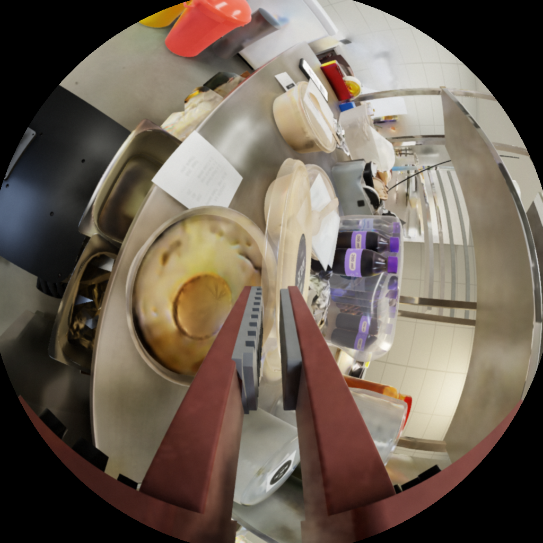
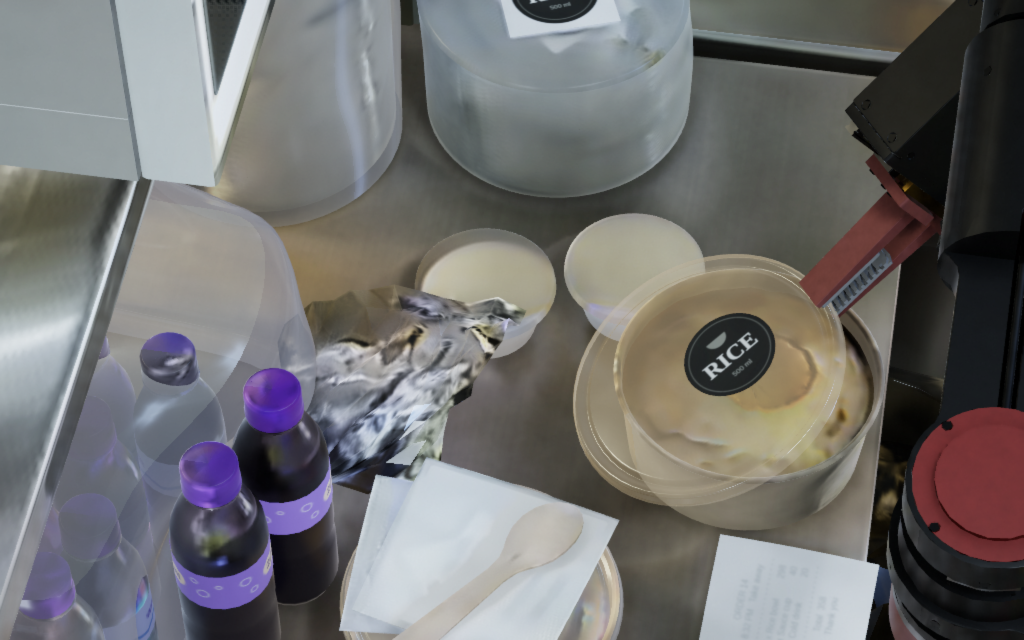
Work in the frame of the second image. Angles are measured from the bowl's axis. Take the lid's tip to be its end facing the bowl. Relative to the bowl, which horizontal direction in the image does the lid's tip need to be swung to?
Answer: Left
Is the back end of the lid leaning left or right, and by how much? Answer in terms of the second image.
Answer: Left, 22.1°
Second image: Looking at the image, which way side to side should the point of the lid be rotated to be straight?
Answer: Left
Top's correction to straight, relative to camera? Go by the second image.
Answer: 6.4° away from the camera.
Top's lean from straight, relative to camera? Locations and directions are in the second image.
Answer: 6.4° toward the camera.
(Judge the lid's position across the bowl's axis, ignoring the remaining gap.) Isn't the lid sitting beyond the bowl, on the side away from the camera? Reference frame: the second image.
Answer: No
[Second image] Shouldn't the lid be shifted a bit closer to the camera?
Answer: No
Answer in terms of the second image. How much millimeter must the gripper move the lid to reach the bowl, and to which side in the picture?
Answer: 21.2 mm to the right
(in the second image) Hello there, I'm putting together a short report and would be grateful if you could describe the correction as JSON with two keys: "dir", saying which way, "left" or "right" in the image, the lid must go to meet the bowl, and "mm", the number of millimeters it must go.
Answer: {"dir": "right", "mm": 21.2}
